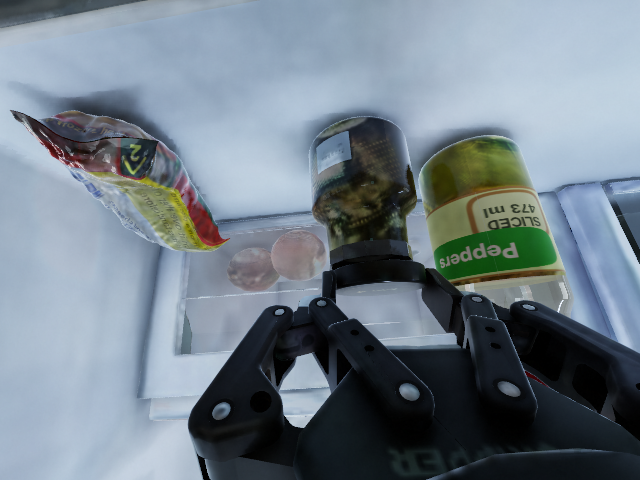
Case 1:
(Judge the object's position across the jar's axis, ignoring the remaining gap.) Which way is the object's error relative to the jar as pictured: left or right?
Right
